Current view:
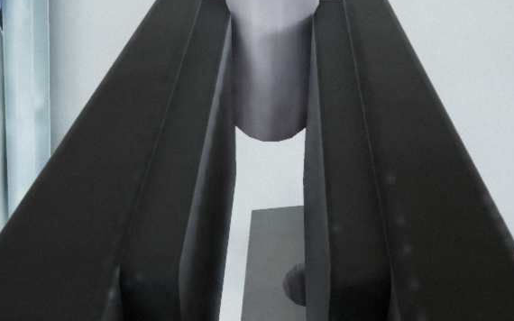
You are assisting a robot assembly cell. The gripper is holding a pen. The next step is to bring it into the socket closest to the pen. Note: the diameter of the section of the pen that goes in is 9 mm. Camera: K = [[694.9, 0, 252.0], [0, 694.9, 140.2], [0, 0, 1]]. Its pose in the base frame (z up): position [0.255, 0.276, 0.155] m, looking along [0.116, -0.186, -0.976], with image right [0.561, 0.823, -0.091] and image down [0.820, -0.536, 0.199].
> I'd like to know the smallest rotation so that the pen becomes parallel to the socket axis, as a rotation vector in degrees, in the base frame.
[-2, -9, 8]

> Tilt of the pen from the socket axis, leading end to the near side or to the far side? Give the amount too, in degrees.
10 deg to the far side

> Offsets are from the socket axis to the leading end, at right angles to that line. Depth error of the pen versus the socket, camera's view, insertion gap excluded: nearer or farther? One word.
nearer

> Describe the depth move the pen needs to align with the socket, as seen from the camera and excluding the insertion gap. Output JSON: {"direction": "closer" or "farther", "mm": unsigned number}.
{"direction": "farther", "mm": 6}

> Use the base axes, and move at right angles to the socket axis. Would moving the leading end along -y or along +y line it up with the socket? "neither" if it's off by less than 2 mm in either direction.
+y

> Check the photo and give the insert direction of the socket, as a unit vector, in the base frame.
[0.85, -0.43, -0.31]

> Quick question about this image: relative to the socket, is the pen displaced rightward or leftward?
It's displaced leftward.

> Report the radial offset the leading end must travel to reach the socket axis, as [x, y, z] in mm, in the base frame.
[-0.8, 3.1, -6.3]

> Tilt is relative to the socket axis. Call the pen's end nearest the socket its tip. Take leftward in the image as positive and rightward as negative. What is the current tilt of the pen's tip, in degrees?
8°

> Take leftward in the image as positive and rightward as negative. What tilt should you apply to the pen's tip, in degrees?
-8°

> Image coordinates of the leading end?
[271, 121]

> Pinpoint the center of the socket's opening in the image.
[319, 281]

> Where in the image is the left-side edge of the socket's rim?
[282, 287]

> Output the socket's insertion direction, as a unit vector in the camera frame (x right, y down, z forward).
[0.15, 0.86, 0.48]

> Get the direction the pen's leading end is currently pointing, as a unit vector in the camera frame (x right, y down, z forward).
[0.01, 0.78, 0.62]

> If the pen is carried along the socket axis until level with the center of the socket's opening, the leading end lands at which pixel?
[302, 317]
